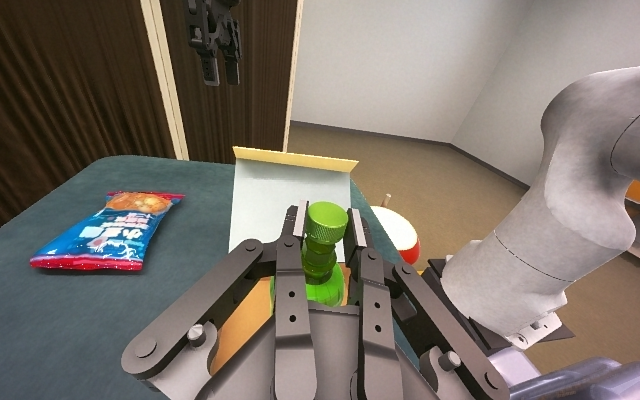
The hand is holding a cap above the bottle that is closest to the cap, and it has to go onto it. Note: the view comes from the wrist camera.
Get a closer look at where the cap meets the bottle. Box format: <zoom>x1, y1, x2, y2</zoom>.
<zoom>250, 170, 350, 270</zoom>
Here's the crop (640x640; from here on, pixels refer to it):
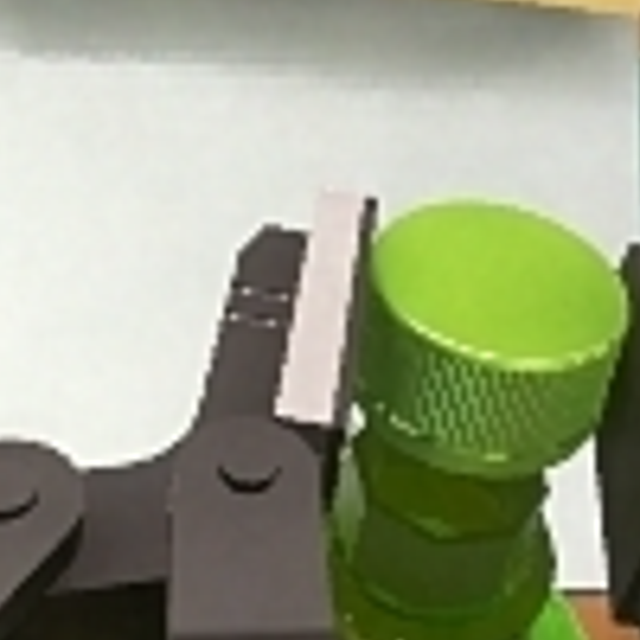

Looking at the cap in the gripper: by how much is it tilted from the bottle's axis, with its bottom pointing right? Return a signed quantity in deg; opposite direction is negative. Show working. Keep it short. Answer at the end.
Bottom at (472, 380)
10 mm back along its center line: (490, 314)
If it were straight, that would be at (491, 316)
The difference has a component of 1.1 px left
At about 8.96 px/mm, that's 1.1 / 8.96 = 0.1 mm
Its upper end leans asin(0.1 / 10) = 1° that way, so its bottom points right
Answer: +1
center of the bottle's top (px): (450, 464)
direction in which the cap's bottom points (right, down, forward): [-0.19, 0.81, 0.55]
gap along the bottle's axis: 12.6 mm
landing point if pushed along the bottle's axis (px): (450, 454)
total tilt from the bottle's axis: 1°
